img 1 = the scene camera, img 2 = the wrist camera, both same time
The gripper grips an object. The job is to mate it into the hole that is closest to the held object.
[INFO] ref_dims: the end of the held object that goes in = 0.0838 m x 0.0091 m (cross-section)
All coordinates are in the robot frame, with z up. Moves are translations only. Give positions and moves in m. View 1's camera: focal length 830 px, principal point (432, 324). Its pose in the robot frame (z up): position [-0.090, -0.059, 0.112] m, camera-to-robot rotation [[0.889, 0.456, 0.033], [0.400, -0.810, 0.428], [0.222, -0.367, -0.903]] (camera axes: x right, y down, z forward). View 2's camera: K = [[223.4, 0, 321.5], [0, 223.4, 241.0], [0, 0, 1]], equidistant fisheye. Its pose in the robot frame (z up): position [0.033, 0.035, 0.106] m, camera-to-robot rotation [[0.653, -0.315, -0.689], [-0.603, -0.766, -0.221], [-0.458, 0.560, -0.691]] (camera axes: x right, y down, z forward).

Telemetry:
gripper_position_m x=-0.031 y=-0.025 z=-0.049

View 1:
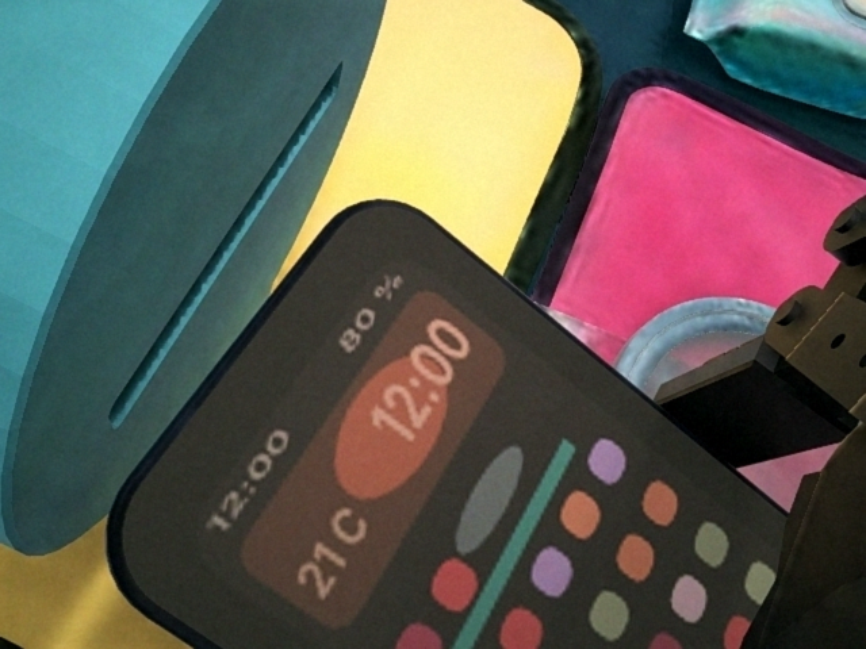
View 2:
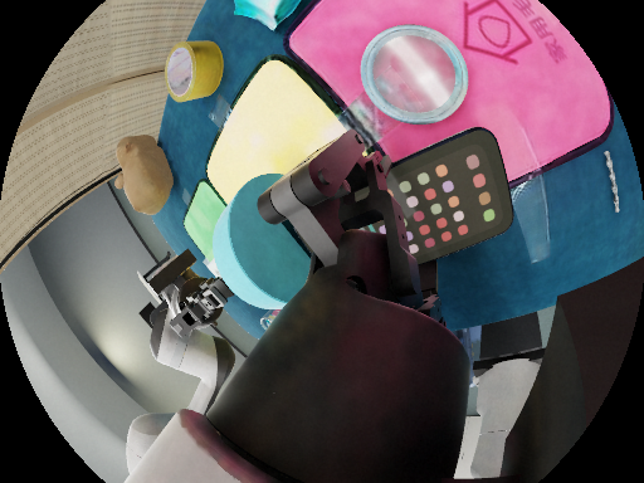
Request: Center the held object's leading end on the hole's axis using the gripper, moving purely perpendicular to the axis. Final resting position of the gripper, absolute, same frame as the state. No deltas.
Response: x=-0.031 y=-0.001 z=-0.059
